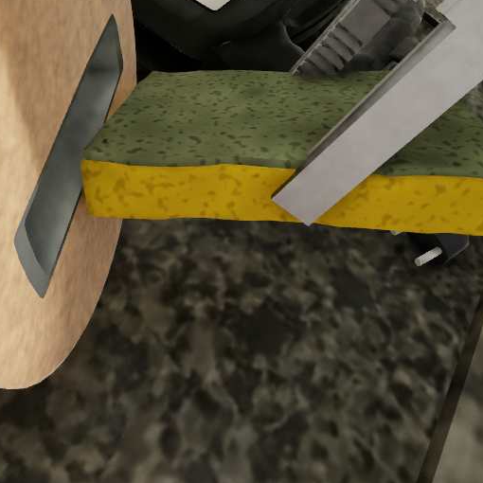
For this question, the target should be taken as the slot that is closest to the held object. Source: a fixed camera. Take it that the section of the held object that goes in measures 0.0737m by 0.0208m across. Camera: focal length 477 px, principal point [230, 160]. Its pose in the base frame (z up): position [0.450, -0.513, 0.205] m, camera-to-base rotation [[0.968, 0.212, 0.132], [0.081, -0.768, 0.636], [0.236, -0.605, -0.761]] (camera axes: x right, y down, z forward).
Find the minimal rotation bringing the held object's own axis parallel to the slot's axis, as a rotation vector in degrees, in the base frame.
[0, 4, 0]
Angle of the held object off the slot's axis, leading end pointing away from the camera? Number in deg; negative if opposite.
+3
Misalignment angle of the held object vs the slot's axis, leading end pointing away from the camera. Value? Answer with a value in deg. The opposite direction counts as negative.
+3
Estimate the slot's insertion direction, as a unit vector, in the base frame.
[-0.98, 0.00, -0.20]
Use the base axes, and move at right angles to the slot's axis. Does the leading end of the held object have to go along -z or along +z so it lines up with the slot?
+z
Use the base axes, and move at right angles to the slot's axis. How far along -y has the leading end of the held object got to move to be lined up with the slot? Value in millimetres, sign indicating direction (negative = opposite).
+19
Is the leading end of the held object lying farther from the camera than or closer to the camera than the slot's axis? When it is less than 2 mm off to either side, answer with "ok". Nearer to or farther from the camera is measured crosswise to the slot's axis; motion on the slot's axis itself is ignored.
Farther
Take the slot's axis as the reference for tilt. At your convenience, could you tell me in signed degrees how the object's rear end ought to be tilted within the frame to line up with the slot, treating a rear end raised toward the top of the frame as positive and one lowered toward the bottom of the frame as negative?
-3°
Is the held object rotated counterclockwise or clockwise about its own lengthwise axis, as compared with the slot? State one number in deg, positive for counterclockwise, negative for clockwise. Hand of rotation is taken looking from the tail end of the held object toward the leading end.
-21
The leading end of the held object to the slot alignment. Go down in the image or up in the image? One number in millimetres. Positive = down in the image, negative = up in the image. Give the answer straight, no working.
+2
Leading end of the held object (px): [121, 129]
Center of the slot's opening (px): [83, 133]
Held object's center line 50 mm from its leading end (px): [275, 134]
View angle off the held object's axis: 73°
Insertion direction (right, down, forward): [-1.00, -0.09, 0.02]
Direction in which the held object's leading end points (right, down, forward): [-1.00, -0.04, 0.08]
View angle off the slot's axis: 71°
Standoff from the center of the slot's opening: 4 mm
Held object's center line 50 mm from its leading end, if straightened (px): [274, 142]
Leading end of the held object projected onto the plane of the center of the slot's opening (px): [109, 128]
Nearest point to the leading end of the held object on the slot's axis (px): [97, 134]
